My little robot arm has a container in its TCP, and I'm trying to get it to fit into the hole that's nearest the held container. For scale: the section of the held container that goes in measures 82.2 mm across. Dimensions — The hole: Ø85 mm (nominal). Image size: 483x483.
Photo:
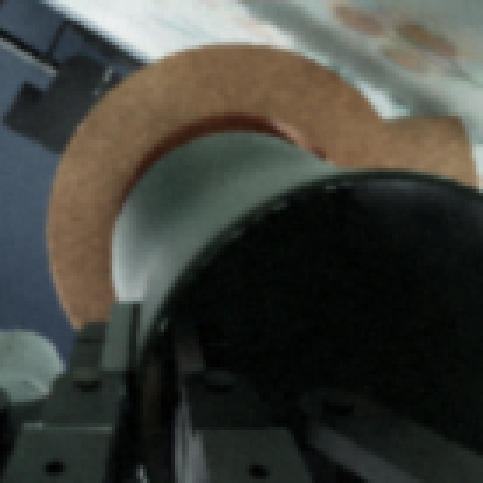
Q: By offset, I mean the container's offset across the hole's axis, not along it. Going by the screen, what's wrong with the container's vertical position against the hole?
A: It's low

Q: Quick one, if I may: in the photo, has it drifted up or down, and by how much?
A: Down, 4 mm

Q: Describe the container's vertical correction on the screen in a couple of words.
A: Move it up

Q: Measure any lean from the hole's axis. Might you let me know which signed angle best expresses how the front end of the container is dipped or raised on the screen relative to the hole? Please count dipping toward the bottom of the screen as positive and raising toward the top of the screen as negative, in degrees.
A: -4°

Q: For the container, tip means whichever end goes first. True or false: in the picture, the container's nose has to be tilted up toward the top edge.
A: False

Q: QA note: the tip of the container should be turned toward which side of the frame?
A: Right

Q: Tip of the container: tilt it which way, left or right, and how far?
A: 3° to the right

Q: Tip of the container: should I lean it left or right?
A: Right.

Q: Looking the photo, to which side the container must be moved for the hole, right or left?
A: Right
